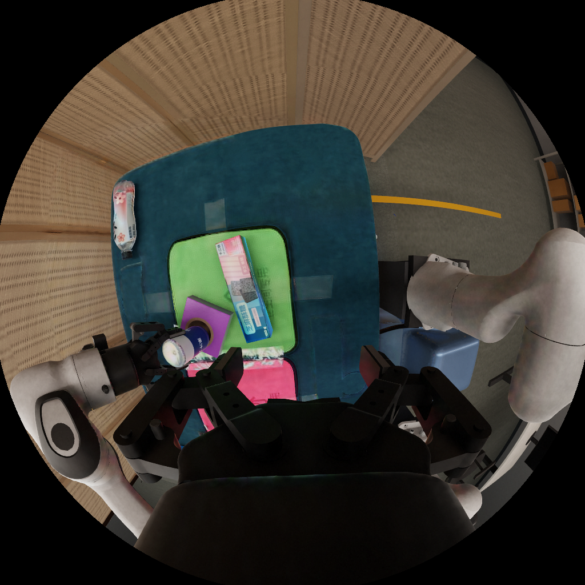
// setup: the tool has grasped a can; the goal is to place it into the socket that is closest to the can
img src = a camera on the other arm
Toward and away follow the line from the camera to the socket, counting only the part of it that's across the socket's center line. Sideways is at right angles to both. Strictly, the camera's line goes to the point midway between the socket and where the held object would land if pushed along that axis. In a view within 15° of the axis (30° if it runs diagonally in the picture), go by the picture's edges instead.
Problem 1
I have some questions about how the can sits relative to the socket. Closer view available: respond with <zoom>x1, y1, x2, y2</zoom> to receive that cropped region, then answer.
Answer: <zoom>160, 280, 260, 380</zoom>
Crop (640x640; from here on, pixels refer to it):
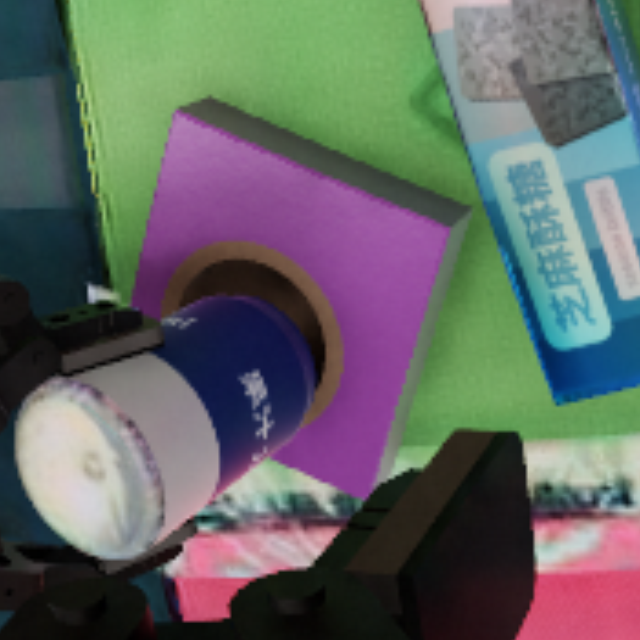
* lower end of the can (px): (255, 363)
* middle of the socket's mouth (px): (249, 339)
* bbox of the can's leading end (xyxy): [198, 295, 315, 429]
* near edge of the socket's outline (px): (303, 294)
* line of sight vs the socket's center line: 32 degrees
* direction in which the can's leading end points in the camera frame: [0.13, -0.15, 0.98]
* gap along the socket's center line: 10.0 mm
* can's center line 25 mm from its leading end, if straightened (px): (224, 389)
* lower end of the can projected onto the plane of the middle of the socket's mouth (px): (266, 353)
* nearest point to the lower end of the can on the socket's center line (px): (237, 349)
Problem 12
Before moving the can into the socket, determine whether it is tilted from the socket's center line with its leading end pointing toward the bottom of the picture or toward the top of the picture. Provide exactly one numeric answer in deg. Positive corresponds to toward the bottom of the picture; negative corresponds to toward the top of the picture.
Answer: 5
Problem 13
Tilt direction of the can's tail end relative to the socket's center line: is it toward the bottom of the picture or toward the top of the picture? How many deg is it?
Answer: 5 degrees up
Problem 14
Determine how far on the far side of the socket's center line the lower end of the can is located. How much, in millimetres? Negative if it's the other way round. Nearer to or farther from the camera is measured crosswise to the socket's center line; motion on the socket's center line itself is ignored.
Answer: -2.0
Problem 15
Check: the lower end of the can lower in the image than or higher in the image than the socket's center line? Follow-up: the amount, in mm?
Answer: 7.6 mm lower
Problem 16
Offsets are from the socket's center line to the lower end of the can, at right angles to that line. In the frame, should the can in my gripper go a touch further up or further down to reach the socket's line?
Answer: up
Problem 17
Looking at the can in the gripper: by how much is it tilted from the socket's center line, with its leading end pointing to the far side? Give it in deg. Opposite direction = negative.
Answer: -6
